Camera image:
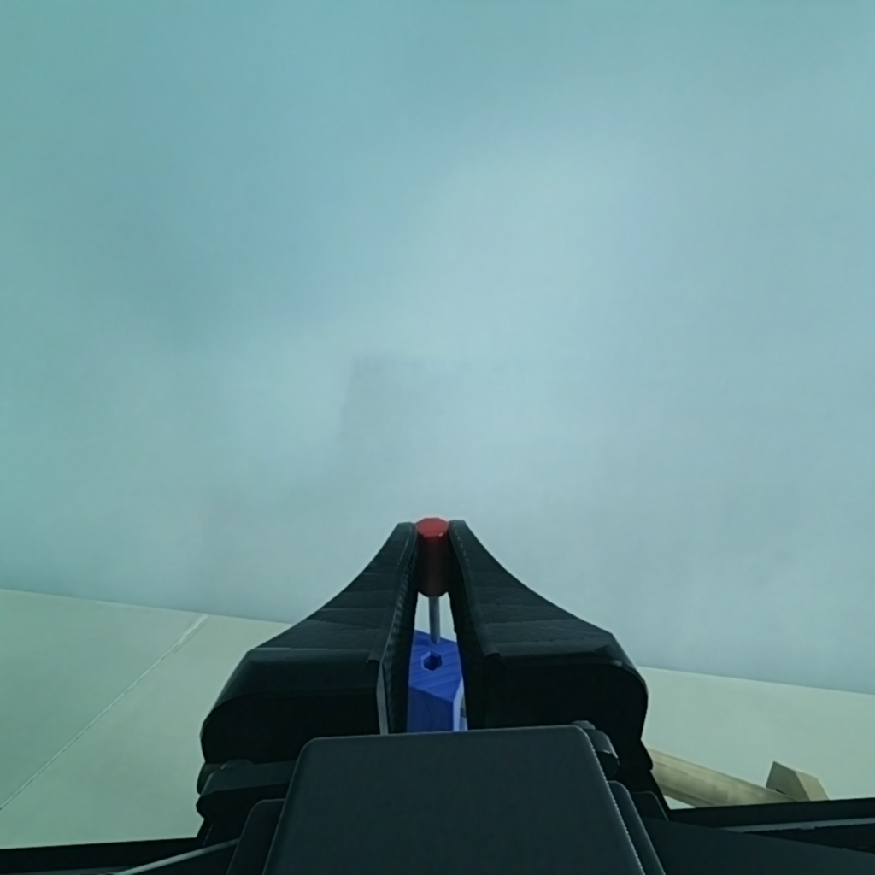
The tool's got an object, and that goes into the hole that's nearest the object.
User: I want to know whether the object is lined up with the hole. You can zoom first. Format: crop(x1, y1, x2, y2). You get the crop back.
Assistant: crop(360, 570, 500, 710)
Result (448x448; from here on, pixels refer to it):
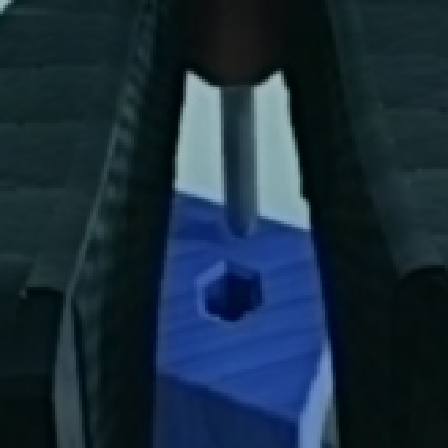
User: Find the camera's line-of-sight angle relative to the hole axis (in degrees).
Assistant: 42
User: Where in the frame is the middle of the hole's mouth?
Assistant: [229, 291]
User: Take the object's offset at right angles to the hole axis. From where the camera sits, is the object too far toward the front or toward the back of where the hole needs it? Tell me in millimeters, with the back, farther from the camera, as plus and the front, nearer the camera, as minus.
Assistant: +6.5 mm
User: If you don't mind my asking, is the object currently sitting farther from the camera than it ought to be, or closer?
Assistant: farther
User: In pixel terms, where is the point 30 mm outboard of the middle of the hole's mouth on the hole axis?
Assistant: [224, 59]
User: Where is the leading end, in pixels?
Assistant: [241, 231]
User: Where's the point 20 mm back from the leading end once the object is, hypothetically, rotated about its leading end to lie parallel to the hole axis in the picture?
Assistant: [238, 85]
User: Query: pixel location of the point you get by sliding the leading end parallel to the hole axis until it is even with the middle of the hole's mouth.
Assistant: [241, 240]
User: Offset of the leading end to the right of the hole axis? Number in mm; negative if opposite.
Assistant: 1.5
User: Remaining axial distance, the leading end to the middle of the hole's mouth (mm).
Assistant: 1.2 mm
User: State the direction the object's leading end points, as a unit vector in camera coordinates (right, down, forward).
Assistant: [0.03, 0.97, 0.23]
